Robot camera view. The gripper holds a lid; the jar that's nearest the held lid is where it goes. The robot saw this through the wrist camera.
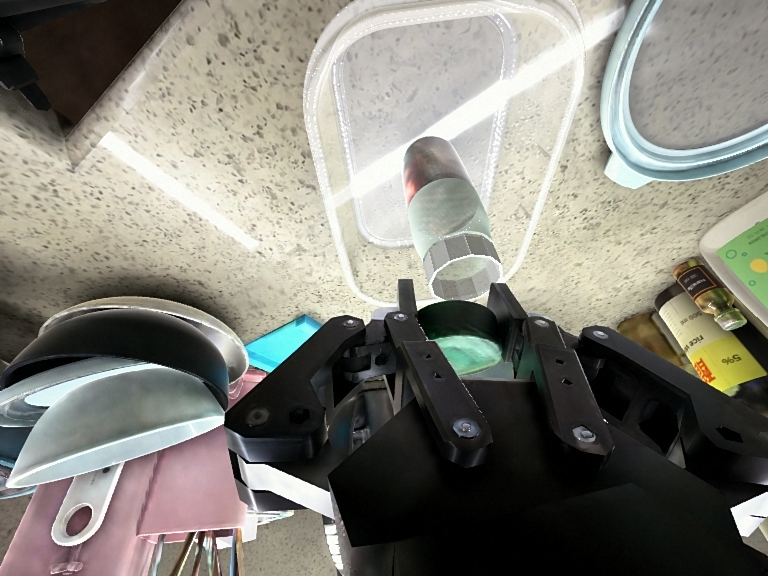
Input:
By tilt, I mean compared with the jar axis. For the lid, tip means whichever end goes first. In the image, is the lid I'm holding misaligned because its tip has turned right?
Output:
Yes
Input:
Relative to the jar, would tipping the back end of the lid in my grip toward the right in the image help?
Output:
Yes
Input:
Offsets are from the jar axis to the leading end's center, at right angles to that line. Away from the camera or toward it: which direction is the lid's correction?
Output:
Toward the camera.
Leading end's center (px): (451, 325)
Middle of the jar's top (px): (465, 280)
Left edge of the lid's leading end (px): (409, 331)
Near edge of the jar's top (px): (459, 256)
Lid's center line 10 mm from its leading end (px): (453, 343)
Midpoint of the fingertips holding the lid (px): (448, 296)
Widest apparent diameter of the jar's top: 76 px
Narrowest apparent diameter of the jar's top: 45 px
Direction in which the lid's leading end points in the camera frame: [0.04, -0.79, 0.61]
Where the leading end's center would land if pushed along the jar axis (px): (444, 296)
